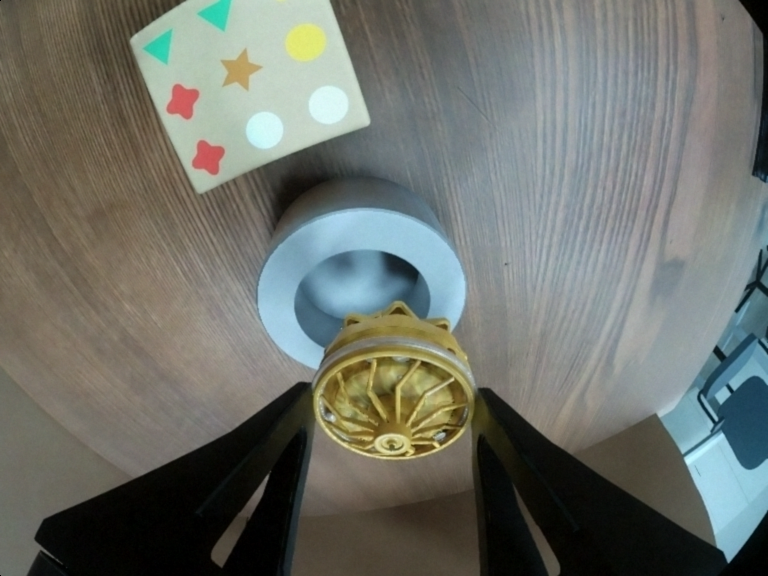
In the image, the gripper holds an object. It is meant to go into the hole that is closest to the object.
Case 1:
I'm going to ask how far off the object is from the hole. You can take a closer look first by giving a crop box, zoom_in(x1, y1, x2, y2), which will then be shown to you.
zoom_in(160, 180, 540, 560)
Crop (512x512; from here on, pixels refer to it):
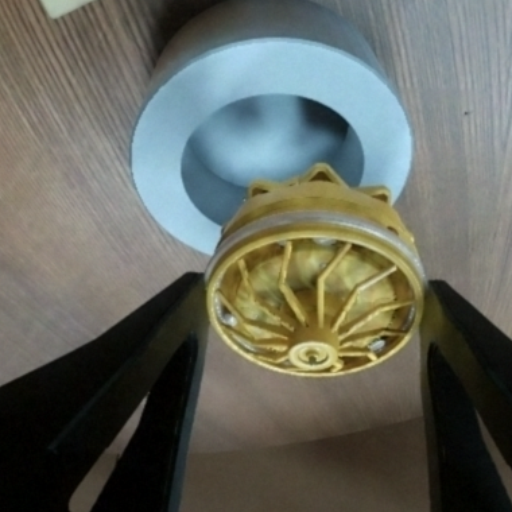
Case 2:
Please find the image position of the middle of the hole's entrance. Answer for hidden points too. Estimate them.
(273, 174)
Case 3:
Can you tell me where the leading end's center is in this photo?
(316, 246)
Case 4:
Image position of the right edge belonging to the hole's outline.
(364, 162)
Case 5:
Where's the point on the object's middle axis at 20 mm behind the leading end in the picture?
(314, 300)
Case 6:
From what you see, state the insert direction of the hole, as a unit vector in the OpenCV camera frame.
[-0.11, -0.59, 0.80]
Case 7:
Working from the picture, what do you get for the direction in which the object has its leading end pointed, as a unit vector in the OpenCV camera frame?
[0.05, -0.44, 0.89]
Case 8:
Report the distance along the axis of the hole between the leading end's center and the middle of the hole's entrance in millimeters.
19.9 mm
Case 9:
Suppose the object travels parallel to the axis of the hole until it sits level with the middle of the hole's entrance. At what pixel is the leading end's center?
(307, 194)
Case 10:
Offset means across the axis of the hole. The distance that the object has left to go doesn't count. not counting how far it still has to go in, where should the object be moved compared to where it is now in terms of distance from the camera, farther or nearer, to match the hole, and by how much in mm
nearer, 9.5 mm
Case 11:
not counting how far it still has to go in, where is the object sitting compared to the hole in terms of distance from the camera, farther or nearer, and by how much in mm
farther, 9.5 mm
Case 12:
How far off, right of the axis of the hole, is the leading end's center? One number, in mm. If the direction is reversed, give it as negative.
9.0
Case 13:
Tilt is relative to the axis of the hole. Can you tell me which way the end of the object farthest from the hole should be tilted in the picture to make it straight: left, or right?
Right
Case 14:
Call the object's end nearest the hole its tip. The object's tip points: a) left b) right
b
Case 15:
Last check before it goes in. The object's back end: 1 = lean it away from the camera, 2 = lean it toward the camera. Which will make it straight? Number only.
1
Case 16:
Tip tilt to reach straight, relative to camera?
11.0° toward the camera.
